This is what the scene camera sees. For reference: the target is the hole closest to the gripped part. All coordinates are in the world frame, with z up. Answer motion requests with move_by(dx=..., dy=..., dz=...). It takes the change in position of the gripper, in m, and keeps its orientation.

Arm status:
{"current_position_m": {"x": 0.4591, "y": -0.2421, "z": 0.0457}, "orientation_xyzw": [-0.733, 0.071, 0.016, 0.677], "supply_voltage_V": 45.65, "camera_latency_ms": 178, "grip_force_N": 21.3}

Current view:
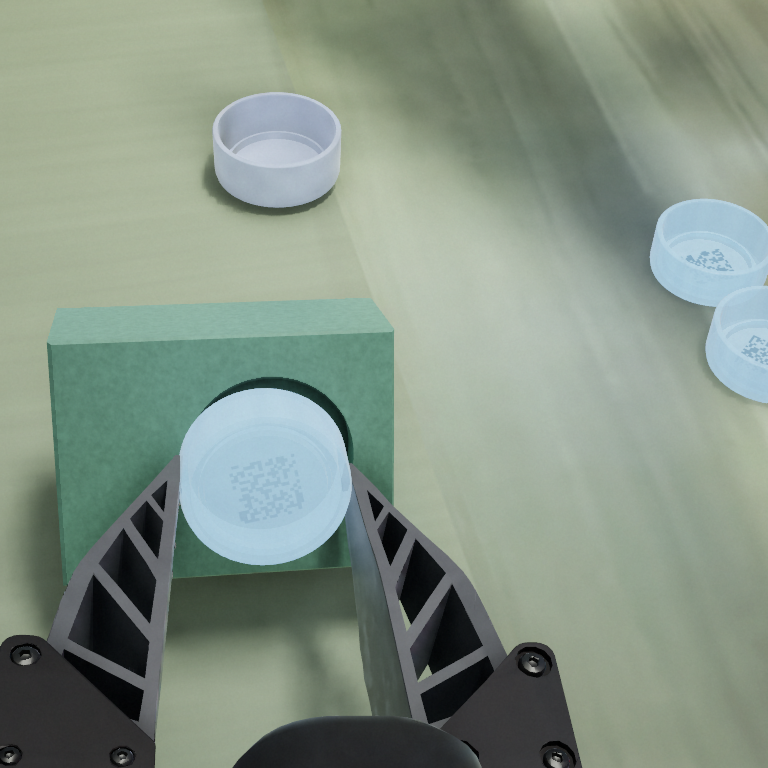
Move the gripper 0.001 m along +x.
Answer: move_by(dx=0.0010, dy=0.0000, dz=0.0000)
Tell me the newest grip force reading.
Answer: 21.3 N
